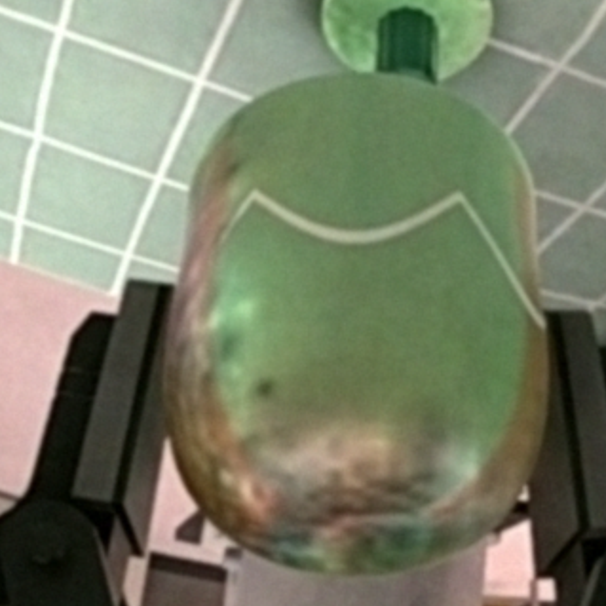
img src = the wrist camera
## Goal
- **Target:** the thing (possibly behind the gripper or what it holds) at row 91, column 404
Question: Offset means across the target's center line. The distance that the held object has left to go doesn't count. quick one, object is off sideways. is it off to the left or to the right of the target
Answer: to the left
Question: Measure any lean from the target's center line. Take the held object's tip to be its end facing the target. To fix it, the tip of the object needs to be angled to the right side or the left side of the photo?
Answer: It needs to be angled to the right side.
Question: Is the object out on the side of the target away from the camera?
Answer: No
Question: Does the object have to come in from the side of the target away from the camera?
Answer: No
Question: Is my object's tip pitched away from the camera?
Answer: Yes.
